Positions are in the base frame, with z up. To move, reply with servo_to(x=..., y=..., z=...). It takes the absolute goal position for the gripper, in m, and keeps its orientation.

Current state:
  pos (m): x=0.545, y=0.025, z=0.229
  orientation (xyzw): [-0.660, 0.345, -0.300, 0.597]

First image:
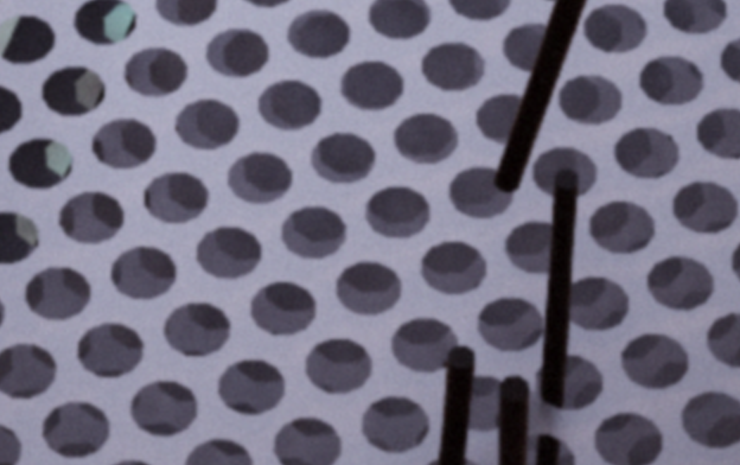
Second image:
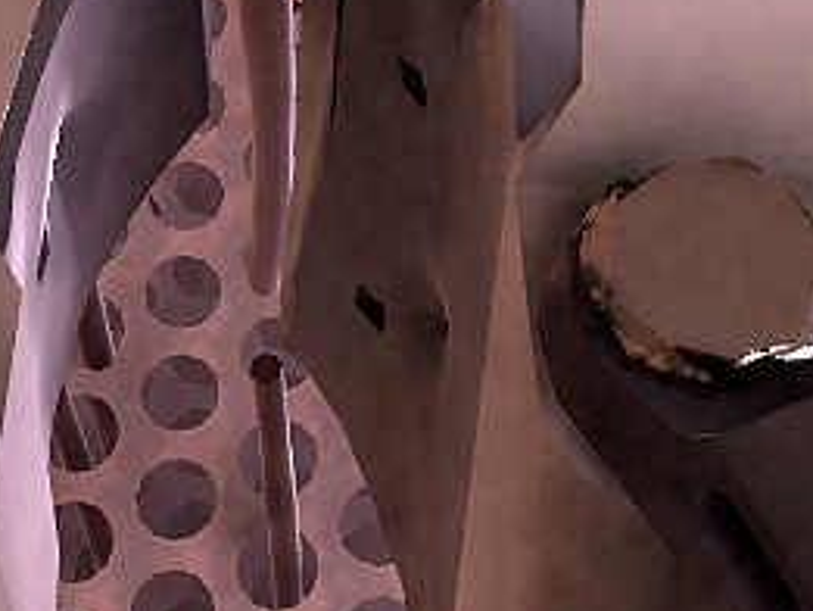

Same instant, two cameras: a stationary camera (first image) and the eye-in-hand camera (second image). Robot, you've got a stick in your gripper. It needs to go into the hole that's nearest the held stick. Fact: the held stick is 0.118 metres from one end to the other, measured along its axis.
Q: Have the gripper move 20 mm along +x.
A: servo_to(x=0.565, y=0.025, z=0.229)

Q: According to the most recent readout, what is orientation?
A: [-0.660, 0.345, -0.300, 0.597]
